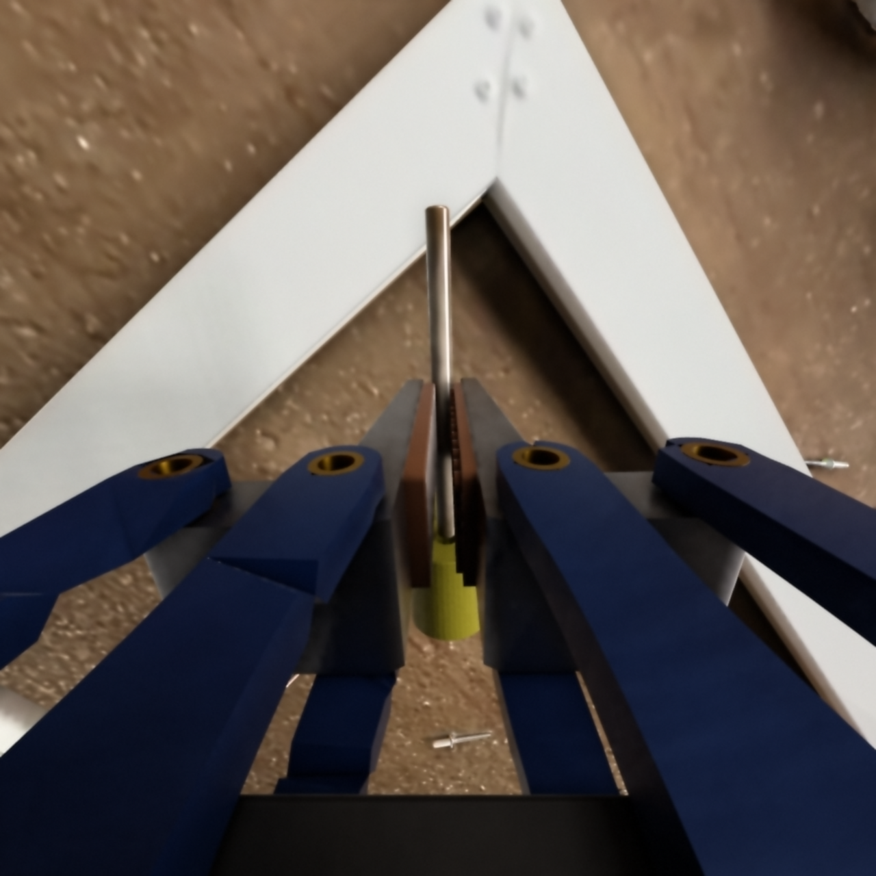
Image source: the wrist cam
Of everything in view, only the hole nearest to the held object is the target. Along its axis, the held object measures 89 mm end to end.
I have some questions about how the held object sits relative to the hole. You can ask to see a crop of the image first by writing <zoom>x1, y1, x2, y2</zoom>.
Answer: <zoom>390, 440, 520, 570</zoom>
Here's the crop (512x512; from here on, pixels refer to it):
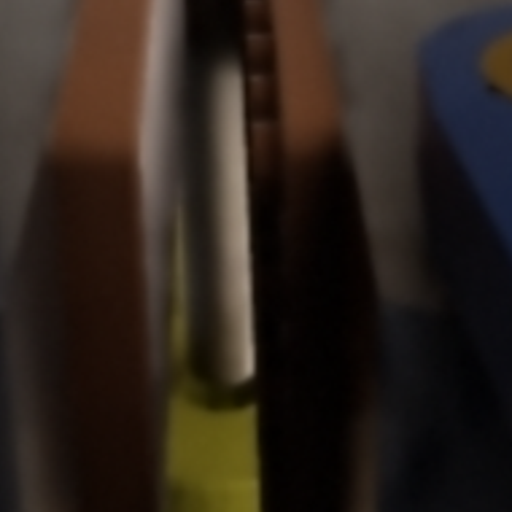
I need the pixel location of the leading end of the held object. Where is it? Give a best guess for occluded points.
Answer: (222, 368)
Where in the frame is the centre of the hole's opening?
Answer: (223, 387)
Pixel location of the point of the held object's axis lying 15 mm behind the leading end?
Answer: (217, 200)
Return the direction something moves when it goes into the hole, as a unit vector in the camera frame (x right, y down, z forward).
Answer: [0.04, 0.96, 0.27]
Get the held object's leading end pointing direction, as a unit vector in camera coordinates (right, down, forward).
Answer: [0.03, 0.94, 0.33]
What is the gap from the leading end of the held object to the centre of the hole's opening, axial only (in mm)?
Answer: 1.8
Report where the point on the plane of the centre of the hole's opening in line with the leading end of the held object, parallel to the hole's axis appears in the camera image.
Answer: (222, 387)
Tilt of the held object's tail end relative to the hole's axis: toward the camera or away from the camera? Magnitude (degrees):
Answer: 3 deg toward
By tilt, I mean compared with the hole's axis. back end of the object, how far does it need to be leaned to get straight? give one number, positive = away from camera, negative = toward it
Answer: +3°
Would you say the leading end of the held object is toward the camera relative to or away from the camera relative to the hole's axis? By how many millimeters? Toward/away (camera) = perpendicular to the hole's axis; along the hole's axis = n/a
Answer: 0.1 mm toward
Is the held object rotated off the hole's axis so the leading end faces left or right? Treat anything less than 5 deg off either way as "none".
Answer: none
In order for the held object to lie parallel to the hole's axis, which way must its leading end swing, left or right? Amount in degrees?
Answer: 0 deg
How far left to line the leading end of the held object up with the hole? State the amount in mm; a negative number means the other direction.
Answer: 0.0
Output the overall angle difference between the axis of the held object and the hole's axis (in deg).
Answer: 3
